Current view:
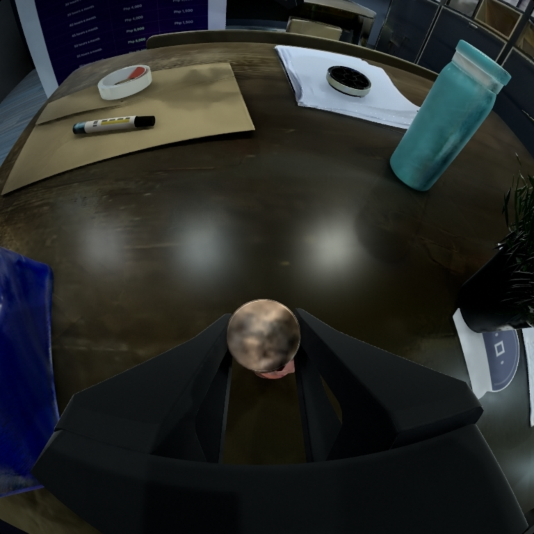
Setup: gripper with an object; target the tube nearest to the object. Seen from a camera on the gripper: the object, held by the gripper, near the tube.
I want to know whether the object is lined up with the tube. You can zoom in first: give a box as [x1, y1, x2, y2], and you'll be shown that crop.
[190, 270, 320, 400]
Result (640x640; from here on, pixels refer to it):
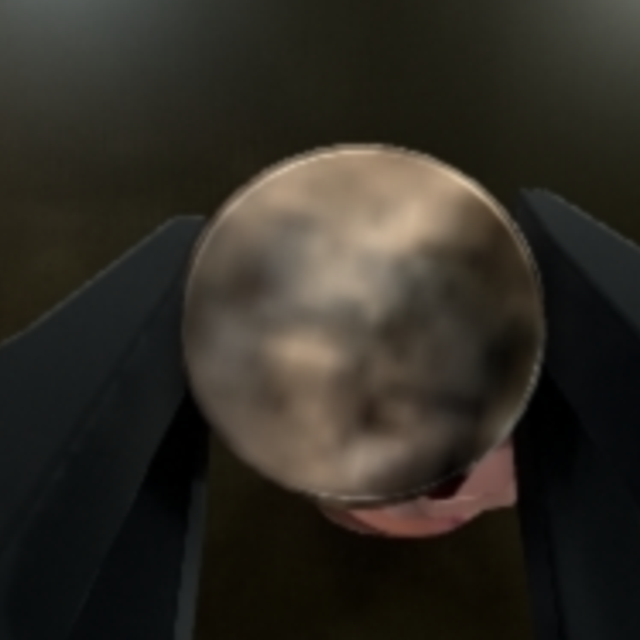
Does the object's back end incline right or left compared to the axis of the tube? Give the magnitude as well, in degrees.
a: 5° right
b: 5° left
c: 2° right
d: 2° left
b
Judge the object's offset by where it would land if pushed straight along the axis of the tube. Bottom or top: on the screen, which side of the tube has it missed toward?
top
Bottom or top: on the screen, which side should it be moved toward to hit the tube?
bottom
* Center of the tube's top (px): (457, 417)
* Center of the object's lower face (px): (360, 377)
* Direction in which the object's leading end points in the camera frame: [-0.02, 0.41, 0.91]
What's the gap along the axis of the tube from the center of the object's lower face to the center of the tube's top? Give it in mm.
Hard to tell from nearly end-on: roughly 0 to 11 mm. A look from the side would help.
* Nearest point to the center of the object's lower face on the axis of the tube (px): (463, 413)
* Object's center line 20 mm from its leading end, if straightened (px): (382, 350)
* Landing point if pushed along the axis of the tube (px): (356, 382)
